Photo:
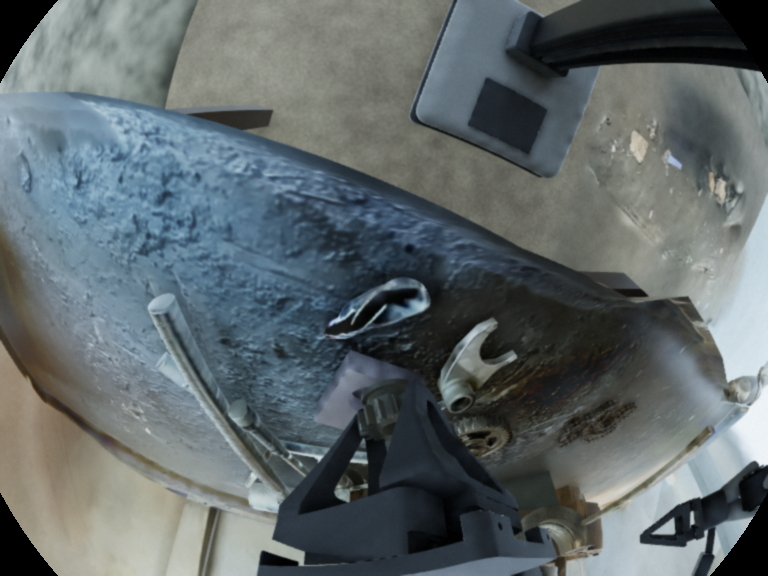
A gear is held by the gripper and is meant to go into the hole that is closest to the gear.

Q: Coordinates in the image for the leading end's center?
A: [387, 393]
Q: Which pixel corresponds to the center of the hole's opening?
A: [372, 401]
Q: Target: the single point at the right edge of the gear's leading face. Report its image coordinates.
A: [413, 387]
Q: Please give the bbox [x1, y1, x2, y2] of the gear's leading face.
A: [361, 378, 413, 405]
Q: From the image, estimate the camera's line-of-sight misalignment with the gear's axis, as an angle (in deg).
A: 62 degrees
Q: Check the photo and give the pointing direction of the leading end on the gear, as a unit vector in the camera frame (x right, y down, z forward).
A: [-0.22, -0.64, 0.73]
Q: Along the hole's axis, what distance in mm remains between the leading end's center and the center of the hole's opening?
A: 9.9 mm
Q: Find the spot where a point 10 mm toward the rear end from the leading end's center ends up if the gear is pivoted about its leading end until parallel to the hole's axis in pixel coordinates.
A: [387, 407]
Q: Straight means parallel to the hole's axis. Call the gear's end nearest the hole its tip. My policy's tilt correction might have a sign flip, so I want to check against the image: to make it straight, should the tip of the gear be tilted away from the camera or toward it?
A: The tip should be tilted away from the camera.
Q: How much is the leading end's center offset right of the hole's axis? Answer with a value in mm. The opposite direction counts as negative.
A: 8.8
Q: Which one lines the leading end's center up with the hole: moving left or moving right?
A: Left
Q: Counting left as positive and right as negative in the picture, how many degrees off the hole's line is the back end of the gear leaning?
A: -12°
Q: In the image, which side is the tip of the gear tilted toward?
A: Left
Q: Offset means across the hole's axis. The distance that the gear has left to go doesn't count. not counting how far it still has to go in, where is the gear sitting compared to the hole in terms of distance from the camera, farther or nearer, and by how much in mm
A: nearer, 22.3 mm
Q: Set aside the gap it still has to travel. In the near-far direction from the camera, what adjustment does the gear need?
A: Move it farther from the camera.
